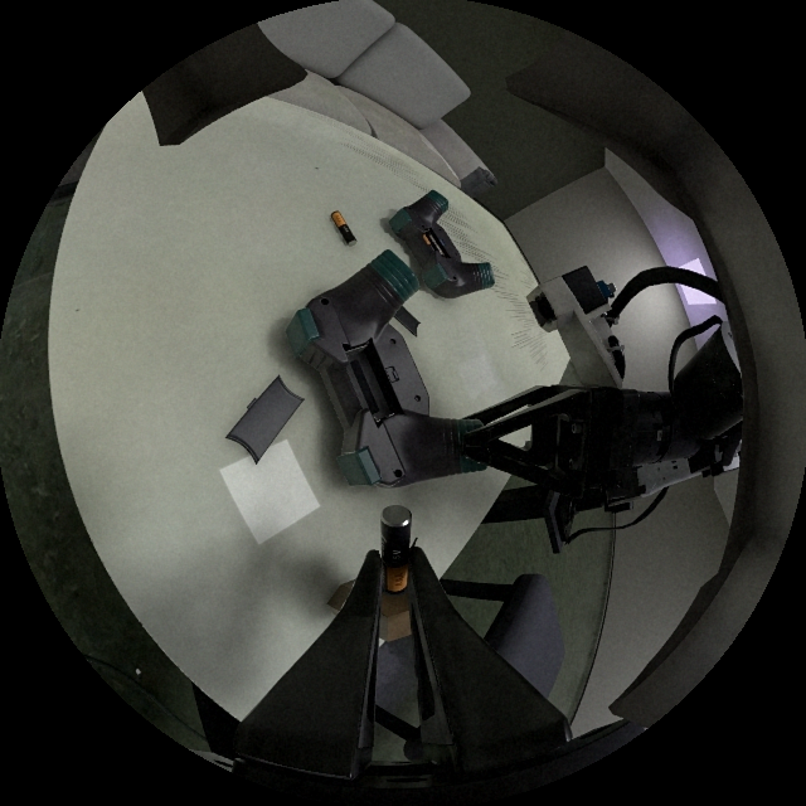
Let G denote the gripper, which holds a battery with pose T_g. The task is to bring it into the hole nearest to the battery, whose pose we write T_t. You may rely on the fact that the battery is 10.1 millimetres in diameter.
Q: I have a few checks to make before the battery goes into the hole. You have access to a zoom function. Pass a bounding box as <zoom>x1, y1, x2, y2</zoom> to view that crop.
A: <zoom>320, 520, 450, 650</zoom>
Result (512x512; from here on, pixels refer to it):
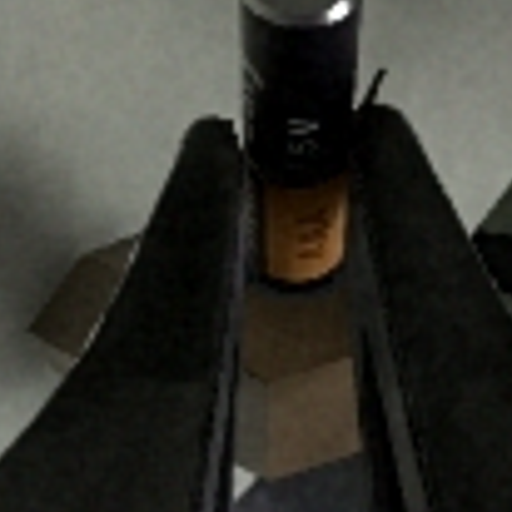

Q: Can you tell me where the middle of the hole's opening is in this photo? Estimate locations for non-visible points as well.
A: (295, 252)

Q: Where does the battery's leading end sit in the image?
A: (294, 258)

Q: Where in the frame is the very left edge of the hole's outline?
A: (245, 250)

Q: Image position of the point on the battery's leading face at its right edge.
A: (341, 259)

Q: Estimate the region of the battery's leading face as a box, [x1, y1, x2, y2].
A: [248, 222, 341, 295]

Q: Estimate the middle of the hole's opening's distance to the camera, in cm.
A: 12.8 cm

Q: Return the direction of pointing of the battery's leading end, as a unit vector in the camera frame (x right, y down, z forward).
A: [-0.03, 0.93, 0.37]

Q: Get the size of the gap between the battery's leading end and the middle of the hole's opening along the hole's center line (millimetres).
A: 1

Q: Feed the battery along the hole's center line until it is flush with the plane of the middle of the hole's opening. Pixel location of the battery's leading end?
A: (294, 264)

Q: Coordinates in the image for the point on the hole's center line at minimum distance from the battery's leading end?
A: (295, 246)

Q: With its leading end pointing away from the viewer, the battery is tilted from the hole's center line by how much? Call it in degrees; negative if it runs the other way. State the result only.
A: 0.2

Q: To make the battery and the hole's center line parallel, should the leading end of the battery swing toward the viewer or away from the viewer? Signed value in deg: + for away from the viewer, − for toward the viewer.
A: -0.2

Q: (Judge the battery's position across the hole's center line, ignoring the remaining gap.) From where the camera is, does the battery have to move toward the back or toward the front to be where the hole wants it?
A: back
